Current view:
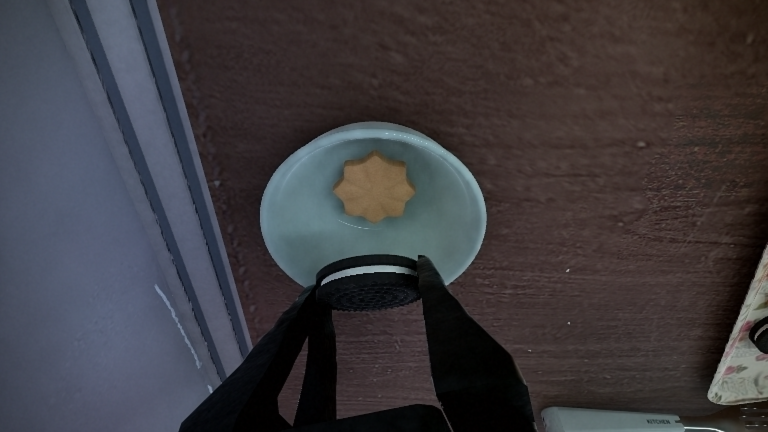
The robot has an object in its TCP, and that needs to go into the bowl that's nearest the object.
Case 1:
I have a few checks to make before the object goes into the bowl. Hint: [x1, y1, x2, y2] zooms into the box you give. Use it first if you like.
[90, 2, 520, 432]
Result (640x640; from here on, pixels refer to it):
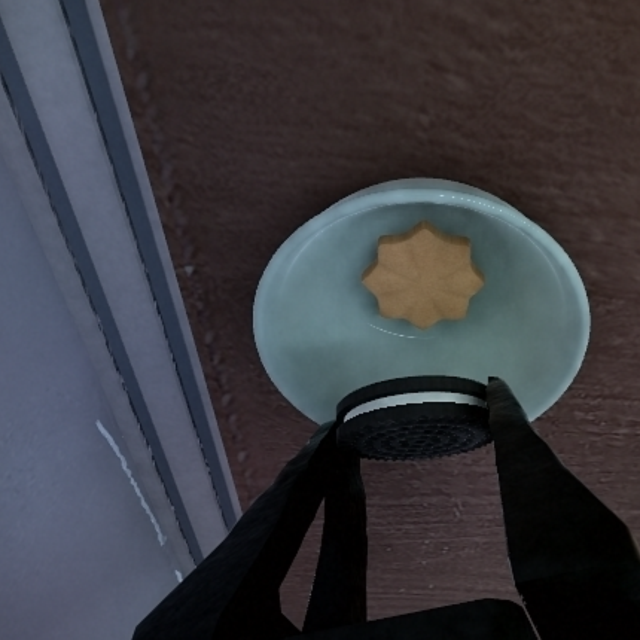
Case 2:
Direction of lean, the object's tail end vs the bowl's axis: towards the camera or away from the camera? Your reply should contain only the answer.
away
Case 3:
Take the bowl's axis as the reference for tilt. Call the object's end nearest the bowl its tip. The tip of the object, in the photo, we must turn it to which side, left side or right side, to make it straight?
right
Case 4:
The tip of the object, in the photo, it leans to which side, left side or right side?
left
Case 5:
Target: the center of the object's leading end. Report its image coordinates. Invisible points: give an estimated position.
(416, 403)
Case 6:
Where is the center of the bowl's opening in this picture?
(422, 345)
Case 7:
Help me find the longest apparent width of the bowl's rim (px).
319 px
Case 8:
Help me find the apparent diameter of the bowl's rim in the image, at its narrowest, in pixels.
245 px
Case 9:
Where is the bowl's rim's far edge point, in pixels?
(419, 449)
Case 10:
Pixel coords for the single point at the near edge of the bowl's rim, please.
(426, 201)
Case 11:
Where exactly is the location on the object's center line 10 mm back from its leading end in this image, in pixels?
(419, 438)
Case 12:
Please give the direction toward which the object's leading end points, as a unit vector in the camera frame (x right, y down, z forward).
[-0.09, -0.89, 0.44]
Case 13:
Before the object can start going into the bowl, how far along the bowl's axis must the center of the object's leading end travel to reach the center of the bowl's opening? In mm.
25.0 mm
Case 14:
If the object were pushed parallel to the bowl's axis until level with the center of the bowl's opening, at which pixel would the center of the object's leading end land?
(418, 346)
